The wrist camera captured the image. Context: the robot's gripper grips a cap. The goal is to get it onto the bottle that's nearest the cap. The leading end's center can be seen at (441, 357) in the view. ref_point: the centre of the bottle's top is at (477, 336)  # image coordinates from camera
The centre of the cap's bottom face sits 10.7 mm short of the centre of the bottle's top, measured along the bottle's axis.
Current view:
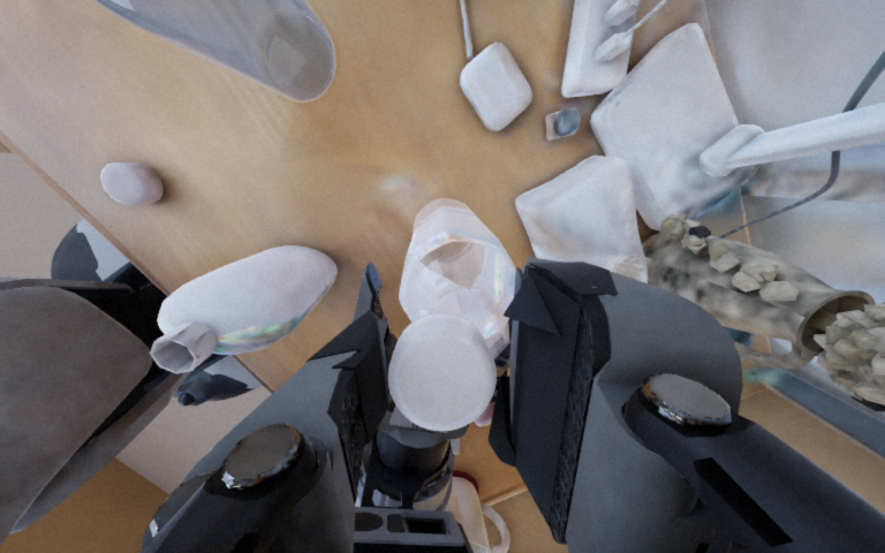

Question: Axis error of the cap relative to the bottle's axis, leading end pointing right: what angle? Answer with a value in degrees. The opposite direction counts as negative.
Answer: -2
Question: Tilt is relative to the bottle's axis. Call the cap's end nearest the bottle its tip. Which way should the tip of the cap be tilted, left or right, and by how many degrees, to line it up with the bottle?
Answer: Right, 2 degrees
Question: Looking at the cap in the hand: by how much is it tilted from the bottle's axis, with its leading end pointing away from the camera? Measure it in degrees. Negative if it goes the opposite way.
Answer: 18
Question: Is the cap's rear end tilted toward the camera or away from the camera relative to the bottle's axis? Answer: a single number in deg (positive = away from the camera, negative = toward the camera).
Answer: -18
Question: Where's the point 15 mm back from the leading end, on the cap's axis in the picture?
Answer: (442, 376)
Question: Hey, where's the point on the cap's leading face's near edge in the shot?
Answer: (432, 312)
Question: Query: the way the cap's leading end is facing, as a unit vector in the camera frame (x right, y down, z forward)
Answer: [-0.03, -0.05, 1.00]
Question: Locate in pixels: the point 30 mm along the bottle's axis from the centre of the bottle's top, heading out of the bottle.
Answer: (496, 400)
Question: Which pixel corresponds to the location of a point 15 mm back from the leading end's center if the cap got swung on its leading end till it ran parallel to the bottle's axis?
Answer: (443, 392)
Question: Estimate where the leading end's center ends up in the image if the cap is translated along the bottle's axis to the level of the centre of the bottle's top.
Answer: (440, 339)
